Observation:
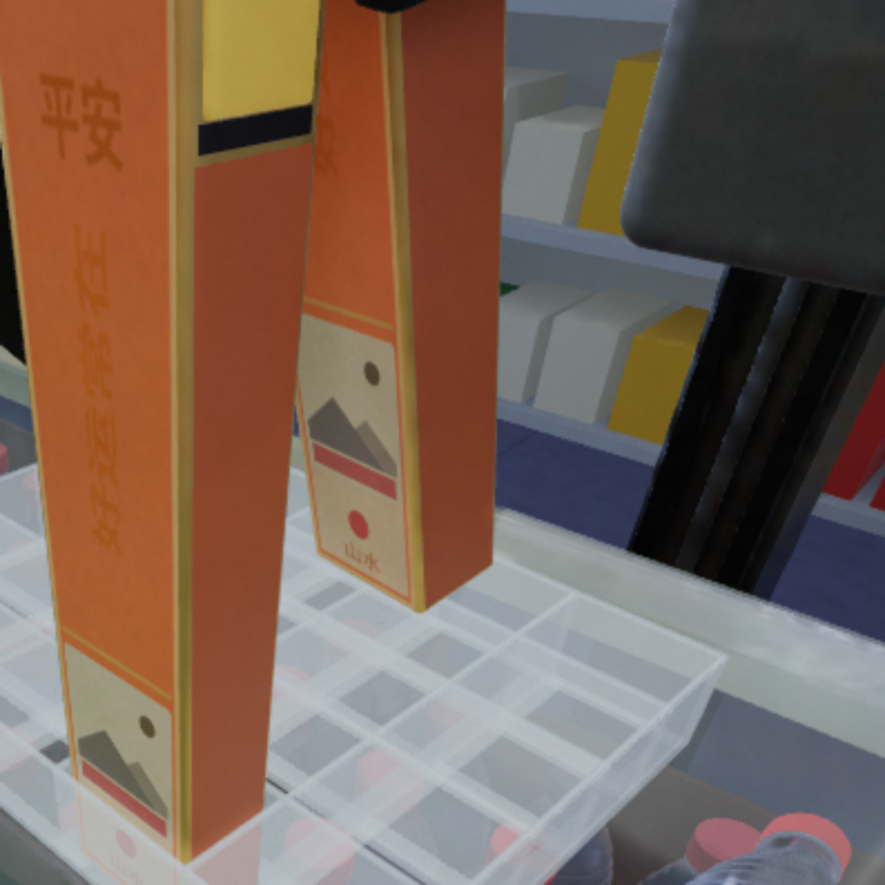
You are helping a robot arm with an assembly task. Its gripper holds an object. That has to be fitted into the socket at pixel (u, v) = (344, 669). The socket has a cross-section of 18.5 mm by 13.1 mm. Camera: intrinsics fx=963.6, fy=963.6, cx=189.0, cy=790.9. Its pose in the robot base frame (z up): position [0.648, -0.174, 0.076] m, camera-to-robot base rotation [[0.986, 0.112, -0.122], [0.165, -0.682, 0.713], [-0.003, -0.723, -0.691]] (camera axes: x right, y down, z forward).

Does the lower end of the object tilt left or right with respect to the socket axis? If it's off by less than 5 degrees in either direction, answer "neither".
right
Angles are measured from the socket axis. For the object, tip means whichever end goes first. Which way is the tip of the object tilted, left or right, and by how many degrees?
Right, 11 degrees
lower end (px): (401, 561)
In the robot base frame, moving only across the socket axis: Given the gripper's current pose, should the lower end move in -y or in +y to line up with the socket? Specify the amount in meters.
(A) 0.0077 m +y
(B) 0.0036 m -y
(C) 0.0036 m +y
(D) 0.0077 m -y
D
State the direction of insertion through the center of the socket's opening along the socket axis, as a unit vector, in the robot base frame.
[0.00, 0.00, -1.00]
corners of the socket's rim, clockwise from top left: (247, 658), (320, 615), (444, 680), (372, 732)
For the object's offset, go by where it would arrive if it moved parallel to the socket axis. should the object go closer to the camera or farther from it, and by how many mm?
closer to the camera, 7.9 mm
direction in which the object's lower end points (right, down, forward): [0.21, 0.64, 0.74]
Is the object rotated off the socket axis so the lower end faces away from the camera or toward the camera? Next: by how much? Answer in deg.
away, 8 degrees
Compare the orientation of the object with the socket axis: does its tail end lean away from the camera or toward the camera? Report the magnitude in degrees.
toward, 8 degrees
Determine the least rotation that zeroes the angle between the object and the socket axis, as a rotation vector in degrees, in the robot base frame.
[-7, 11, 0]
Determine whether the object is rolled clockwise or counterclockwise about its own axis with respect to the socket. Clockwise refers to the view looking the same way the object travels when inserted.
clockwise
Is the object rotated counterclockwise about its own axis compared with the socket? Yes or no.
no
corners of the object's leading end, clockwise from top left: (314, 556), (385, 511), (496, 566), (420, 619)
